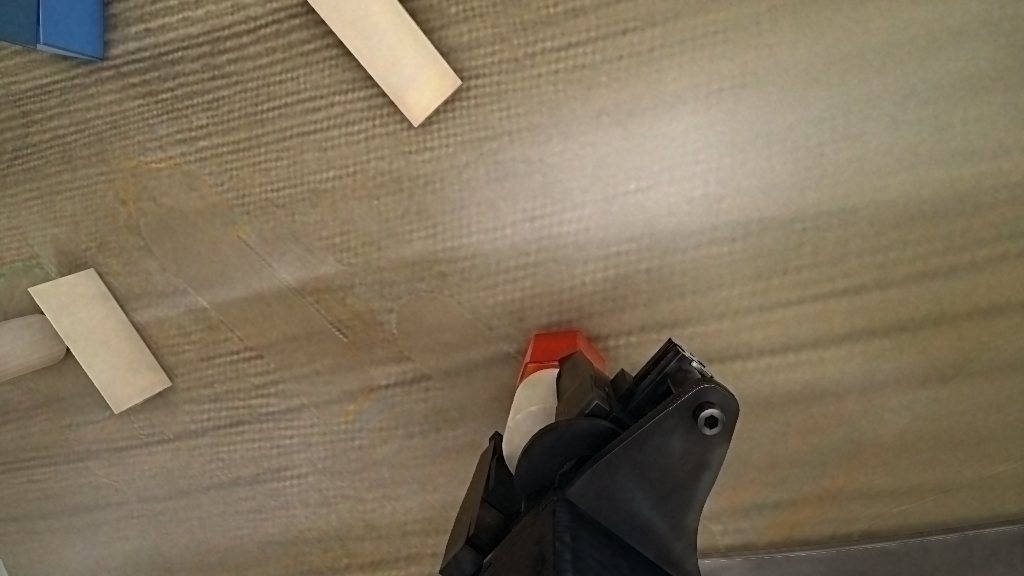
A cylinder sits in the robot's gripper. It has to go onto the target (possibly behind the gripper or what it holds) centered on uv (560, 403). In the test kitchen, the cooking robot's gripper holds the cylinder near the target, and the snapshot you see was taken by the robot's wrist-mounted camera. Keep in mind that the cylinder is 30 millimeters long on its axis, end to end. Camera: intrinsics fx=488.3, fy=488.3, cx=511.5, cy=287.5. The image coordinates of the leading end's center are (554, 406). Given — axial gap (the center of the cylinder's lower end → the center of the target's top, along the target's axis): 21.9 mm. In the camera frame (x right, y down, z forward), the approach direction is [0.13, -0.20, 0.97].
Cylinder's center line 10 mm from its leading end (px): (553, 419)
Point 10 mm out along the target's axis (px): (560, 415)
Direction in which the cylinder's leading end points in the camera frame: [0.12, -0.20, 0.97]
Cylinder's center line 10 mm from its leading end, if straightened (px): (553, 419)
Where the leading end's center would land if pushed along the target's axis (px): (556, 383)

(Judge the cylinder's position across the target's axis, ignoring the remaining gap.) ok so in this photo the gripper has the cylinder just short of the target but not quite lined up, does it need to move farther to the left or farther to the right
farther to the right

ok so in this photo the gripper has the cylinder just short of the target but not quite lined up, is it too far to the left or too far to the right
too far to the left

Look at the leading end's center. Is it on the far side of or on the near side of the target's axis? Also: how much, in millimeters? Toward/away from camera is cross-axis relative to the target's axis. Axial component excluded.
Near side, 8.7 mm
